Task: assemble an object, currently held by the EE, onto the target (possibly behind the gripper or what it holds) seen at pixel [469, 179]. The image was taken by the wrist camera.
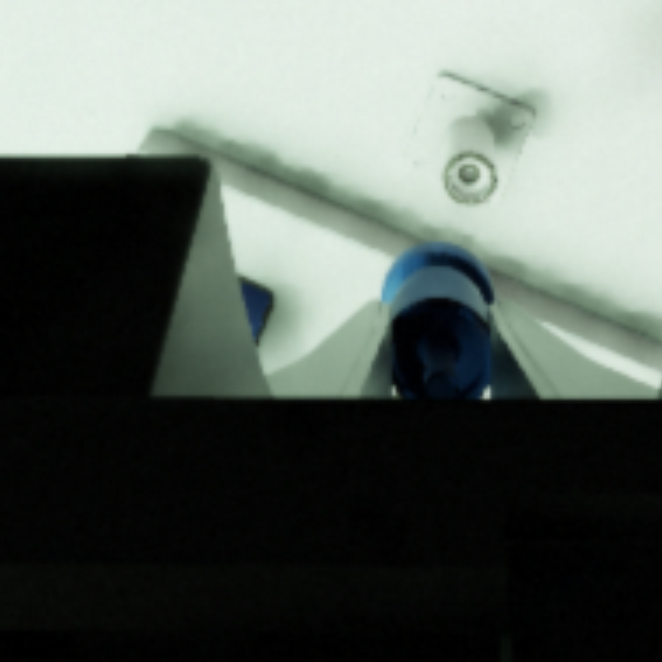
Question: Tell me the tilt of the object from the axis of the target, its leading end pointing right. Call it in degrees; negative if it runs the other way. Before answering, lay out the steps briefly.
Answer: Leading end at [438, 295]
20 mm back along its center line: [440, 379]
If it were straight, that would be at [437, 390]
The difference has a component of 3.5 px right
At about 8.94 px/mm, that's 3.5 / 8.94 = 0.4 mm
Its tail end leans asin(0.4 / 20) = 1° that way, so its leading end points left
So: -1
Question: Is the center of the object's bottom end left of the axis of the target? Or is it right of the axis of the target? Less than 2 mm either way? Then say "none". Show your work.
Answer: Leading end at [438, 295], target at [469, 179]
Gap along the axis ≈ 33.3 mm
Pushed straight on, it lands at [439, 182]
Its miss has a component of 30.3 px left
Scale that way ≈ 6.47 px/mm
Offset = 30.3 / 6.47 = 4.7 mm
So: left
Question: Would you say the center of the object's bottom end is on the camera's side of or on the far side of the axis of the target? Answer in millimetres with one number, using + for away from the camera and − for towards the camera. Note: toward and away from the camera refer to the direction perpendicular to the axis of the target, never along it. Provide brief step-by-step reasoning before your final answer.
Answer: Leading end at [438, 295], target at [469, 179]
Gap along the axis ≈ 33.3 mm
Pushed straight on, it lands at [439, 182]
Its miss has a component of 2.6 px away from the camera
Scale that way ≈ 6.3 px/mm
Offset = 2.6 / 6.3 = 0.4 mm
So: 0.4
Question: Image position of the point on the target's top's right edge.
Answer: [497, 180]
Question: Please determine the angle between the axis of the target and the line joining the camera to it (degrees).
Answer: 24°
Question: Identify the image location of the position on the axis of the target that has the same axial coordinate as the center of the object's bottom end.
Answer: [475, 293]
